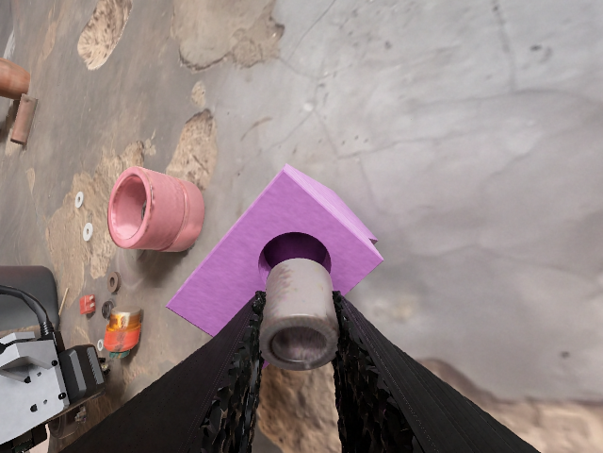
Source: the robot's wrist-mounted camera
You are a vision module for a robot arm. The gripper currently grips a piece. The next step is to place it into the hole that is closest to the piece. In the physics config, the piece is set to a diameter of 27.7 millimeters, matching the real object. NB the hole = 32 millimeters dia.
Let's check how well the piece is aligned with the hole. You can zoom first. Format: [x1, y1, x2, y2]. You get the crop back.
[200, 170, 380, 350]
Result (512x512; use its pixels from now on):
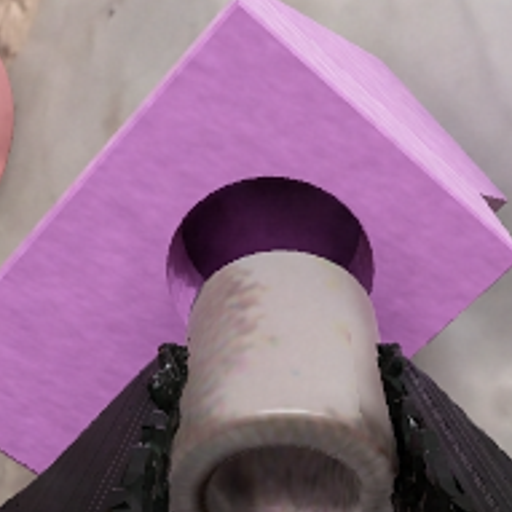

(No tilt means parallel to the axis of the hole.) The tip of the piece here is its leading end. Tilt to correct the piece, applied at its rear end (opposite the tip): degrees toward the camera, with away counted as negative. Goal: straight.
9°

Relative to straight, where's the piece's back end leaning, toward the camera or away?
It's leaning away from the camera.

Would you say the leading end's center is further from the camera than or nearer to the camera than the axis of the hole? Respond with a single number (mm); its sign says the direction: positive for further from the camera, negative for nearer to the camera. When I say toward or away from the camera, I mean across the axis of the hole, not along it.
+5

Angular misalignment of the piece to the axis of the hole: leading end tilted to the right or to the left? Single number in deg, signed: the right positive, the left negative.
0
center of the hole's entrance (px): (270, 273)
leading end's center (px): (281, 324)
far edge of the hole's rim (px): (270, 362)
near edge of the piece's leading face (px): (282, 247)
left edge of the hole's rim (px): (166, 274)
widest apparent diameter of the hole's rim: 208 px
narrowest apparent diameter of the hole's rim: 185 px
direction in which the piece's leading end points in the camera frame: [-0.01, -0.48, 0.88]
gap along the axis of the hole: 6 mm
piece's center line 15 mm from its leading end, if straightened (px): (282, 387)
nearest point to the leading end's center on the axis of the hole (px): (270, 293)
